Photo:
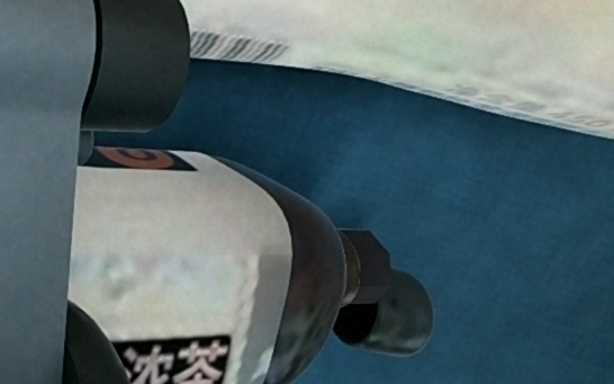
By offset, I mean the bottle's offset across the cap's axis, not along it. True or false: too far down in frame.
False
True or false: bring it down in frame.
True
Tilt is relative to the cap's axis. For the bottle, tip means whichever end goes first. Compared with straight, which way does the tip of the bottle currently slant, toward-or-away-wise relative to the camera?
Away from the camera
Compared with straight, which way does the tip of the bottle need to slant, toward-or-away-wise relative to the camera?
Toward the camera
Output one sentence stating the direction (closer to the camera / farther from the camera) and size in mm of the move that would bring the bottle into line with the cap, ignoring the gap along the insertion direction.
Move it 9.5 mm farther from the camera.
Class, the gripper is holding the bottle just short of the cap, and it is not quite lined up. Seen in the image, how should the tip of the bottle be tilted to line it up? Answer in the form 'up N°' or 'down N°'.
down 11°
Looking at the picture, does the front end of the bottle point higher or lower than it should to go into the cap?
higher
